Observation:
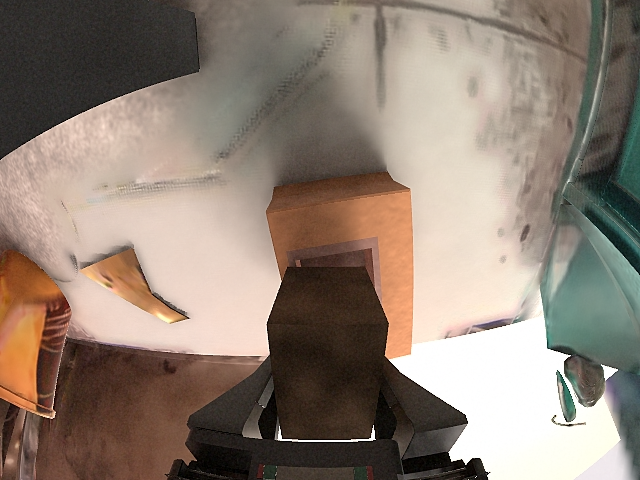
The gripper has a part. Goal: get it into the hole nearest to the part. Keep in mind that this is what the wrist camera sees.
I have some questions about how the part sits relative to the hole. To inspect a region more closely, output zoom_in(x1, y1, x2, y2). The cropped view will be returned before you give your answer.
zoom_in(200, 210, 470, 480)
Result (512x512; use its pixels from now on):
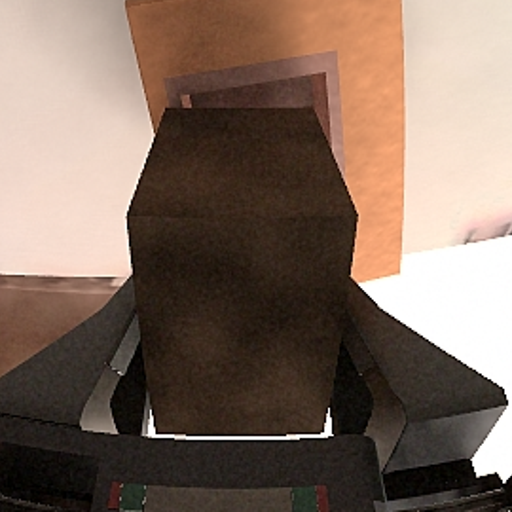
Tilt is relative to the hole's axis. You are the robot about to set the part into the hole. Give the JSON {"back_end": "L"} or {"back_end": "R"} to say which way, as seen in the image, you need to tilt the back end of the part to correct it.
{"back_end": "R"}
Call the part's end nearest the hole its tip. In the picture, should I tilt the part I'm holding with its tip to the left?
Yes
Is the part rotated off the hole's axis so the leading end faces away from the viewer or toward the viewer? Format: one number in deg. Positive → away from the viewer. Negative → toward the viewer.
+7.1
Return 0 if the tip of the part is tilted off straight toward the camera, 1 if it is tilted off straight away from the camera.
1
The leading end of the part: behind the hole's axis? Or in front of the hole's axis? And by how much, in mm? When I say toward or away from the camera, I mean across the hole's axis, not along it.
behind, 4.0 mm
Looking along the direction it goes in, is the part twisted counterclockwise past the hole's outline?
No.
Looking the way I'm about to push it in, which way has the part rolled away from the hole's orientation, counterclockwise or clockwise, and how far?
Clockwise, 8.6°.
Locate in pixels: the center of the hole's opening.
(267, 180)
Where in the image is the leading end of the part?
(239, 210)
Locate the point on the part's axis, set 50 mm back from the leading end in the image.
(240, 298)
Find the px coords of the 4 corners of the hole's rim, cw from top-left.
(180, 95), (325, 71), (337, 246), (218, 267)
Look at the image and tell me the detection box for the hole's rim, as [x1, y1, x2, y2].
[180, 71, 337, 267]
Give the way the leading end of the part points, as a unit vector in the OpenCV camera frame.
[0.01, -0.24, 0.97]
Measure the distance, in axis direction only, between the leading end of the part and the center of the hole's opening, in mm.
10.2 mm
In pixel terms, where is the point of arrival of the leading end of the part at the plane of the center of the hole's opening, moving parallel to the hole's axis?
(237, 194)
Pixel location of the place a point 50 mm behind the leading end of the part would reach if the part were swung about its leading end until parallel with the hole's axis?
(251, 311)
